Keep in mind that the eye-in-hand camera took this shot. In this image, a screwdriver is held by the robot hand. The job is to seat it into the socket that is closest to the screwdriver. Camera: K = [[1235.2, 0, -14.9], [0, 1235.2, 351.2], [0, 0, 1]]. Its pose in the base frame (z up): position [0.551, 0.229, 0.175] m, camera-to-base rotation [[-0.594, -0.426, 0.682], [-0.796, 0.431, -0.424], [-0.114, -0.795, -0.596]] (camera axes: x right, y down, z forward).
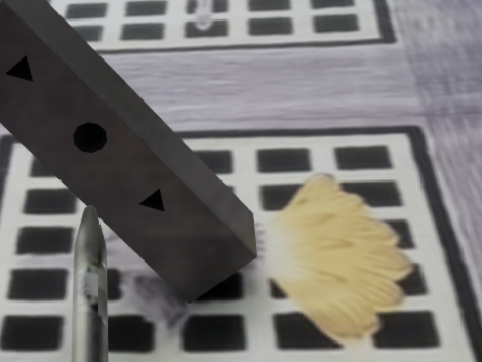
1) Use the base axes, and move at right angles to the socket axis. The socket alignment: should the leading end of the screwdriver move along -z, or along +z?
+z

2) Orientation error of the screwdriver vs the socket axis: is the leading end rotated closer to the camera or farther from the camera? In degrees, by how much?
1° farther

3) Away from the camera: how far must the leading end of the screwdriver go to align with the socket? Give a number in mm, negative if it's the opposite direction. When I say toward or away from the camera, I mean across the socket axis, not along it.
-2.5

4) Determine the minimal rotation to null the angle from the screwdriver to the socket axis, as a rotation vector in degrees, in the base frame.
[0, 0, -2]

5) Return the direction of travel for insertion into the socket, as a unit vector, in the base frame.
[0.72, -0.69, 0.00]

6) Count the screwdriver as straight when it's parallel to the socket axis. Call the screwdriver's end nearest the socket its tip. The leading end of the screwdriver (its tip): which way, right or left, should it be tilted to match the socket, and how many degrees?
Right, 2°

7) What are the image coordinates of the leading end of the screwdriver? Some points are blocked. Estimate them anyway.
[90, 210]

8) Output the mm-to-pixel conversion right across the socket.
4.6

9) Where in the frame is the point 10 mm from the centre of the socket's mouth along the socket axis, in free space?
[87, 160]

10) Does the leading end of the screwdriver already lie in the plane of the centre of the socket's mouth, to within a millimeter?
no

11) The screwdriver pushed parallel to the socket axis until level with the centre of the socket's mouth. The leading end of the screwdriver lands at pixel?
[96, 148]
